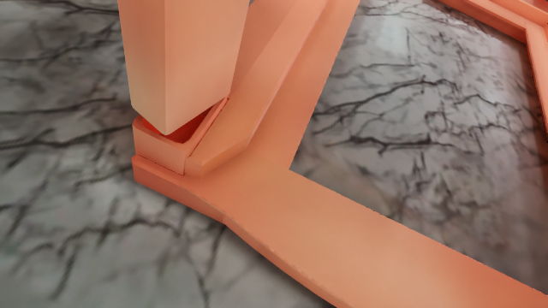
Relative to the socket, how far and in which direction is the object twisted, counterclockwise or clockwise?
It's twisted 18° clockwise.
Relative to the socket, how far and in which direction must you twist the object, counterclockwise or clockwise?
Twist it 18° counterclockwise.
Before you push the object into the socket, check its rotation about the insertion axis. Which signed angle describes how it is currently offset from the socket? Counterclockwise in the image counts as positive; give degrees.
-18°
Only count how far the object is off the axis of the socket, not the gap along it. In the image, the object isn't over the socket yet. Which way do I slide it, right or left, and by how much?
Right, 0.7 mm
